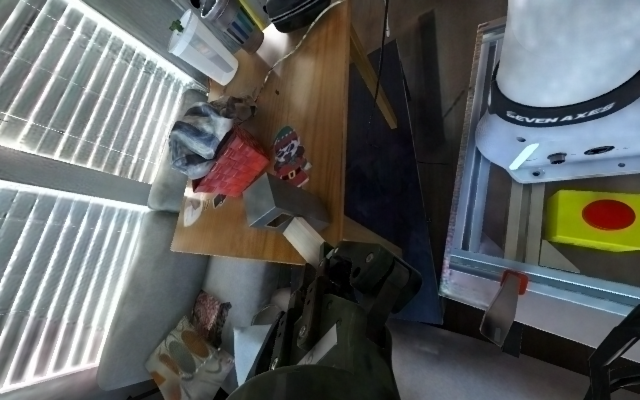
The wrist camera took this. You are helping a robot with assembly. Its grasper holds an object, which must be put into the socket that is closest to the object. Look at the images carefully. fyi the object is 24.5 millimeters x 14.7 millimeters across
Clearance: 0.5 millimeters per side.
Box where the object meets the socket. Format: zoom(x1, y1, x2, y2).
zoom(240, 190, 340, 290)
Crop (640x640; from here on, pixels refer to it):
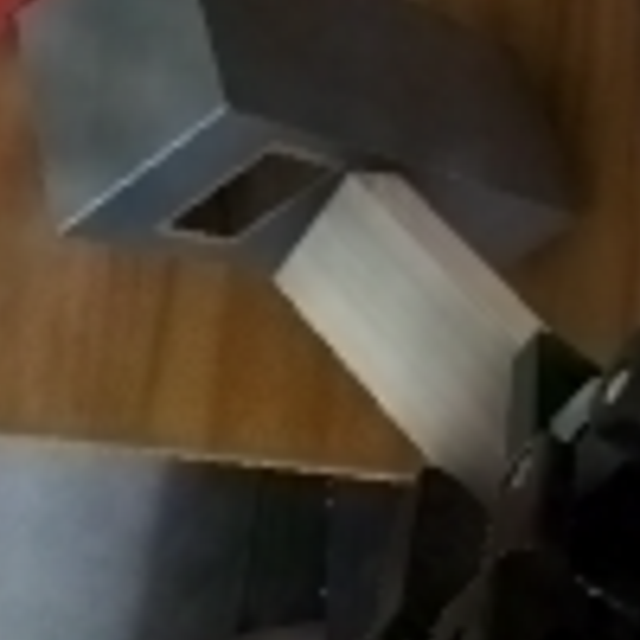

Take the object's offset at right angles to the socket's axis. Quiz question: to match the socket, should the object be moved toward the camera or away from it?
Toward it

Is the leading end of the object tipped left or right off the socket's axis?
Left

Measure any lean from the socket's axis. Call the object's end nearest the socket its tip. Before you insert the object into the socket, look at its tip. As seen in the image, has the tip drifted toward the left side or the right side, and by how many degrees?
The left side, 23 degrees

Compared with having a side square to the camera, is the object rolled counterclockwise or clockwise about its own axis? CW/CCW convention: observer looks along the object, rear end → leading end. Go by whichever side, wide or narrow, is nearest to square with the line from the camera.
Counterclockwise

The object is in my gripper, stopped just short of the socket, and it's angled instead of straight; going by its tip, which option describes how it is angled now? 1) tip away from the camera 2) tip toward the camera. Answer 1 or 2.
1

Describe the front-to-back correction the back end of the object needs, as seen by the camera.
Leaning away from the camera

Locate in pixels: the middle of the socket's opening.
[250, 196]

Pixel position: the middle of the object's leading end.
[335, 225]

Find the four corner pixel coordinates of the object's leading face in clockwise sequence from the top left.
[350, 169], [397, 172], [321, 276], [270, 279]

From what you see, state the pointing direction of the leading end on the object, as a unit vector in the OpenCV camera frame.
[-0.67, -0.60, 0.43]

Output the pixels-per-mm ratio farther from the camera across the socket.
2.7

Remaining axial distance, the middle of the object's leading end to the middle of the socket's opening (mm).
6 mm

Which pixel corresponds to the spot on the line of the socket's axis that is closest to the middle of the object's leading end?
[259, 228]

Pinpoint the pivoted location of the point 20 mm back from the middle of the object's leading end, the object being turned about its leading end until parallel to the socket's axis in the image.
[366, 329]
